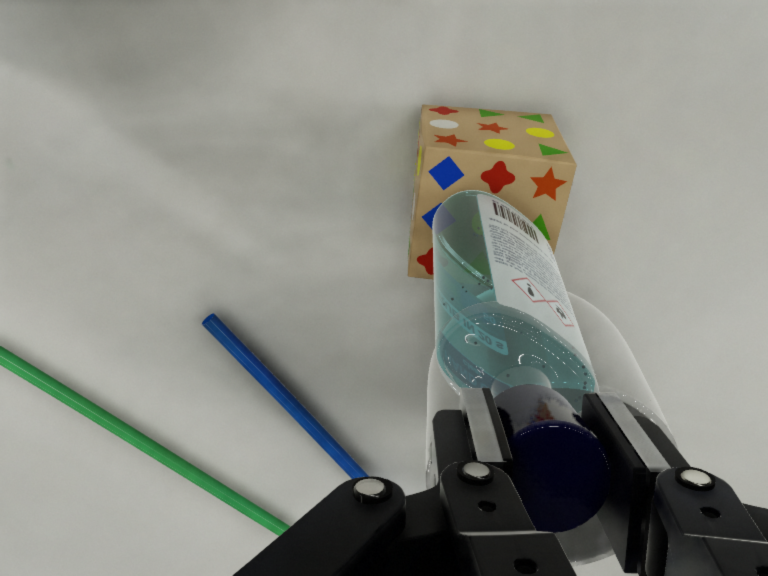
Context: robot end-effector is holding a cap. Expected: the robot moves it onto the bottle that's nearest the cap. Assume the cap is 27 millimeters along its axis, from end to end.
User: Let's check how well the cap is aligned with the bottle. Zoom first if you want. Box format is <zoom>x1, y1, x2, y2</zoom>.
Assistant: <zoom>370, 286, 660, 576</zoom>
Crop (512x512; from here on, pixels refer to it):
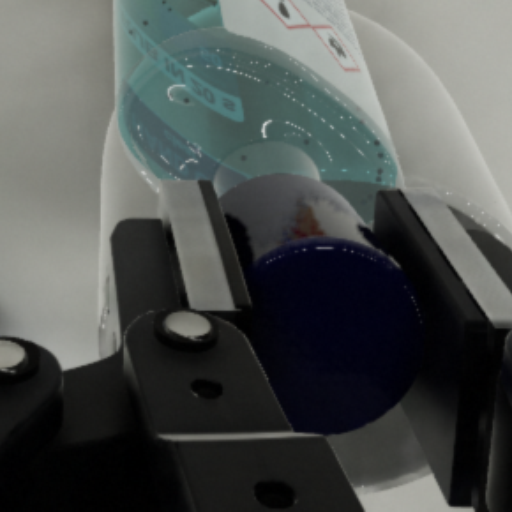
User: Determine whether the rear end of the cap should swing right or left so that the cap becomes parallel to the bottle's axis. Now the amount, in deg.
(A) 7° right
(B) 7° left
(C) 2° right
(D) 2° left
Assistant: B
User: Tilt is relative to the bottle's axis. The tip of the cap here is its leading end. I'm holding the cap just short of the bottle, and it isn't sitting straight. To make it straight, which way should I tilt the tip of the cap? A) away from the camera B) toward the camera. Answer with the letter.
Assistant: B
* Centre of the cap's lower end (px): [278, 256]
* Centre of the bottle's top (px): [267, 184]
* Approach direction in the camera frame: [0.05, -0.50, 0.87]
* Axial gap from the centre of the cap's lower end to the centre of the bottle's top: 16 mm
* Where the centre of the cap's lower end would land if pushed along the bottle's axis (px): [264, 183]
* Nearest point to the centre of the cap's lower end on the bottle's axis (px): [282, 257]
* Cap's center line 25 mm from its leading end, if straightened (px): [306, 398]
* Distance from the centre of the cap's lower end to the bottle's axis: 0 mm
